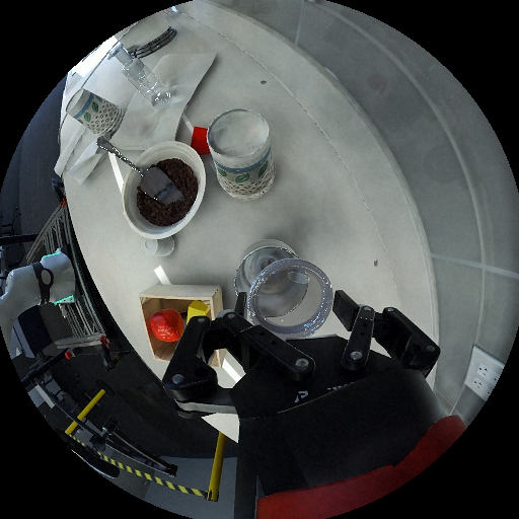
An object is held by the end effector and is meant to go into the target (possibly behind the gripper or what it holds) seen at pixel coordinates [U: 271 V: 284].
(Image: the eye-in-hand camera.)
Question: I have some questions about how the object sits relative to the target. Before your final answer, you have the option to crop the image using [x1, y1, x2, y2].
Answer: [180, 190, 350, 360]
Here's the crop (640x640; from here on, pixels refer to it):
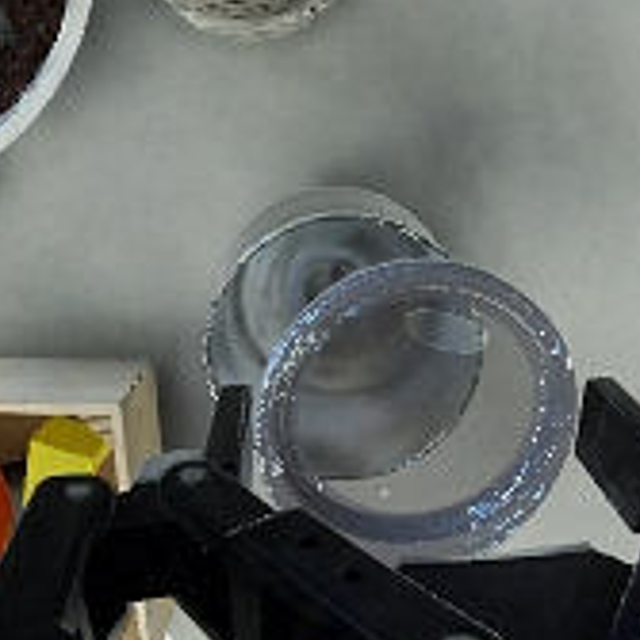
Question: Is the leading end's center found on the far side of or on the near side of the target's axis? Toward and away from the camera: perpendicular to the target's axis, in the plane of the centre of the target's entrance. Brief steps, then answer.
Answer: Leading end at (412, 400), target at (345, 355)
Gap along the axis ≈ 24.5 mm
Pushed straight in, it lands at (399, 371)
Its miss has a component of 33.2 px to the far side
Scale that way ≈ 3.37 px/mm
Offset = 33.2 / 3.37 = 9.9 mm
=> Far side
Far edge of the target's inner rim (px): (385, 470)
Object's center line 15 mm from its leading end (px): (423, 428)
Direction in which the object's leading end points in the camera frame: [-0.02, -0.25, 0.97]
